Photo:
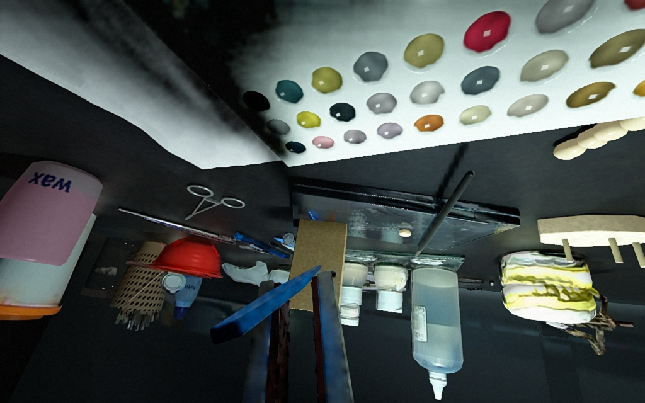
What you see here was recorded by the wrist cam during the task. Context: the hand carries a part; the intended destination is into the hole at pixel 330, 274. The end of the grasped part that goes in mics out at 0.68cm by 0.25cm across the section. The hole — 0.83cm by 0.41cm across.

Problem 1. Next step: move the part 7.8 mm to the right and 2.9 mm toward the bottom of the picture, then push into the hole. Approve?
No. Tilt the part's rear end 12 deg toward the top of the picture, pivoting on its leading end. Twist it 27 deg clockwise, as seen from its rear end. Then make that move, and push it straight in.
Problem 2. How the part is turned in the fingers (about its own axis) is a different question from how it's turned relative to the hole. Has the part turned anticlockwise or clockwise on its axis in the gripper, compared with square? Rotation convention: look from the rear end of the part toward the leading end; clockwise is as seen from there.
Anticlockwise
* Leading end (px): (317,267)
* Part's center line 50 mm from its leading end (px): (307,274)
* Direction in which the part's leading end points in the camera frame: [0.08, 0.20, 0.98]
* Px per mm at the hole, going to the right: 1.3
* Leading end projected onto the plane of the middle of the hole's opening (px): (319,270)
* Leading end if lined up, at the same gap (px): (328,271)
